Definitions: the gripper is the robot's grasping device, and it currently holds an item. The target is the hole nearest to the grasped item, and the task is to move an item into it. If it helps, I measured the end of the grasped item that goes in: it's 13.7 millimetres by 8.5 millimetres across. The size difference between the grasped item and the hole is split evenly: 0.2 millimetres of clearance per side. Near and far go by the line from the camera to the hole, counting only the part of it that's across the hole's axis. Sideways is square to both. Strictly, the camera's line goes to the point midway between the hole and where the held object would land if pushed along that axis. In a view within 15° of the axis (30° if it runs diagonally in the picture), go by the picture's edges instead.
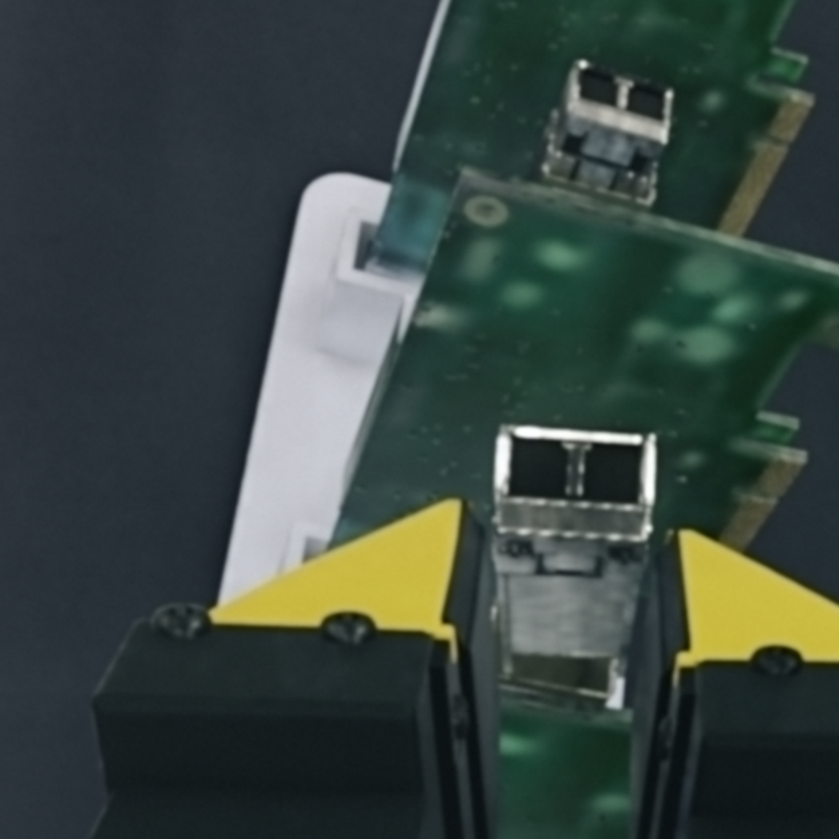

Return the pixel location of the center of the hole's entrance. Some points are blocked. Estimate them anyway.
[553, 647]
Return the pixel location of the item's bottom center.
[566, 642]
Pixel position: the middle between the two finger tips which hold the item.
[568, 594]
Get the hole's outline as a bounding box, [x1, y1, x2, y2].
[489, 599, 614, 695]
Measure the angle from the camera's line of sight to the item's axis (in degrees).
14.8
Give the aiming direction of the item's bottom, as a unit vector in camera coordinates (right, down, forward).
[-0.14, 0.30, 0.94]
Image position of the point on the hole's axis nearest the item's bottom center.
[563, 630]
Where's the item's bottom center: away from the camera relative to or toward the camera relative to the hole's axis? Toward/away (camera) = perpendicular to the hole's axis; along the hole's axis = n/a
toward
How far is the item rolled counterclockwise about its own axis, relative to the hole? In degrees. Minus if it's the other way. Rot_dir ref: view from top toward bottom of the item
2.9
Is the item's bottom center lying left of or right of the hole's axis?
right
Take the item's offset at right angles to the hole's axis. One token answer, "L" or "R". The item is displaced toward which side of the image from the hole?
R
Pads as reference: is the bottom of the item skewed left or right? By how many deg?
0.3° right
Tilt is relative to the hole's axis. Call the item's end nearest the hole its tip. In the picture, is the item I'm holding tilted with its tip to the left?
No
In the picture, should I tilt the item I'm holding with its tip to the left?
Yes
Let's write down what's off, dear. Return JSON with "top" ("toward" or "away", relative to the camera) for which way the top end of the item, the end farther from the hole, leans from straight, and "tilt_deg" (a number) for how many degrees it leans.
{"top": "toward", "tilt_deg": 18.1}
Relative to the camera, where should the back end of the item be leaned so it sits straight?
Away from the camera
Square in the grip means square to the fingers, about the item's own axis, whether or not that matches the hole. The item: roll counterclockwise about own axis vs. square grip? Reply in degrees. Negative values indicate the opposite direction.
-0.6
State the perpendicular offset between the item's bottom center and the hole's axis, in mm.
1.5
